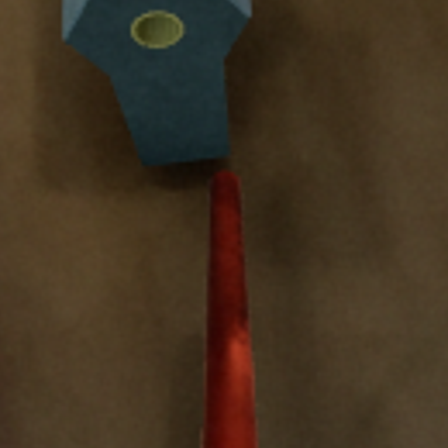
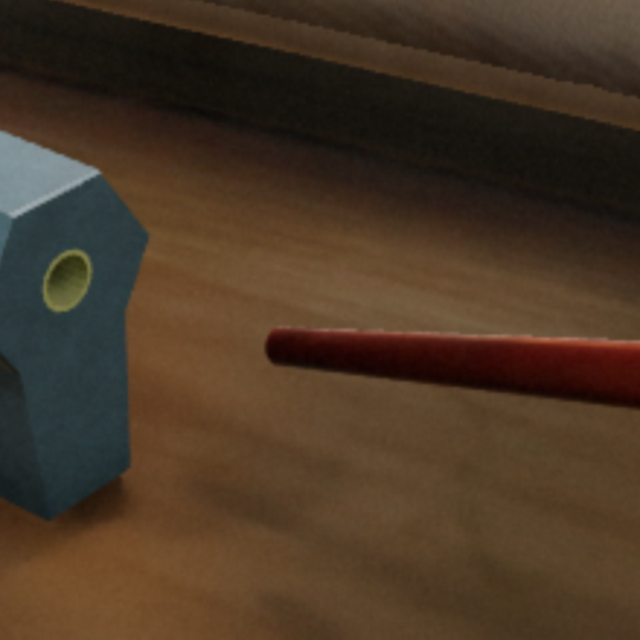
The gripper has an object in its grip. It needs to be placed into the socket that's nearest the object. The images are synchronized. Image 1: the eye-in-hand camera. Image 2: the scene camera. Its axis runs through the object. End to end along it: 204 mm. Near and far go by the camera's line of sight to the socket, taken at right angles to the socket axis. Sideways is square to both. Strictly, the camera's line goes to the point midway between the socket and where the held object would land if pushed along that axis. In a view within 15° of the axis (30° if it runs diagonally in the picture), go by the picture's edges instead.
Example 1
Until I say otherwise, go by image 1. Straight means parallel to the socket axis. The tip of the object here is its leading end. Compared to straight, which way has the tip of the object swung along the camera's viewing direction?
Away from the camera

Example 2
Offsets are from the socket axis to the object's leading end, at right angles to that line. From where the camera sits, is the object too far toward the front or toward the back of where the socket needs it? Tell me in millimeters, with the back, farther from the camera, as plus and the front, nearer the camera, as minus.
+2.3 mm

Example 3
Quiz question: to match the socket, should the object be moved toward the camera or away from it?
Toward it

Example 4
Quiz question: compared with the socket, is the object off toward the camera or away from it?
Away from it

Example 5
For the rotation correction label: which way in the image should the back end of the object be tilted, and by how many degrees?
Right, 3°

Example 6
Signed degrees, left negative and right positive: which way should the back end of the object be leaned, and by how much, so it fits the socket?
+3°

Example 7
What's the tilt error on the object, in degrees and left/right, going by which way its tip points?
3° right

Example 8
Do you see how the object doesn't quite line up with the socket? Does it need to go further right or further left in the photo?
It needs to go further left.

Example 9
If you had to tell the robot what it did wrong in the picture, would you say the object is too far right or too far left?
I'd say it's too far right.
